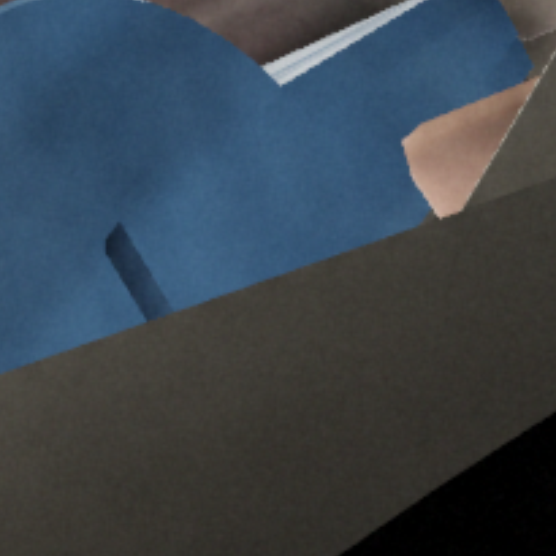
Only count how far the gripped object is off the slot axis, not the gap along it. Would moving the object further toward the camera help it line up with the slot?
No
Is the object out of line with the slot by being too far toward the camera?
Yes
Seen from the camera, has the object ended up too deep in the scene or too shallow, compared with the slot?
Too shallow
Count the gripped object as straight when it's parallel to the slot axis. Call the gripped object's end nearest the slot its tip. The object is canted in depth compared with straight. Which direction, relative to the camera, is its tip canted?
Toward the camera
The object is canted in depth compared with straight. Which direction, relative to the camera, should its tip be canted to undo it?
Away from the camera
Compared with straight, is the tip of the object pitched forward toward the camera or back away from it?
The tip is pitched forward toward the camera.
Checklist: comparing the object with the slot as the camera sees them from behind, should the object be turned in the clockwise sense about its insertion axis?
Yes
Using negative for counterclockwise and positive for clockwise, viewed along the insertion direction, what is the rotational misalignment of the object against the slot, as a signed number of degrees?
-12°
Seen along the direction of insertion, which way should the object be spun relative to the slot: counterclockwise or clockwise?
It should be spun clockwise.
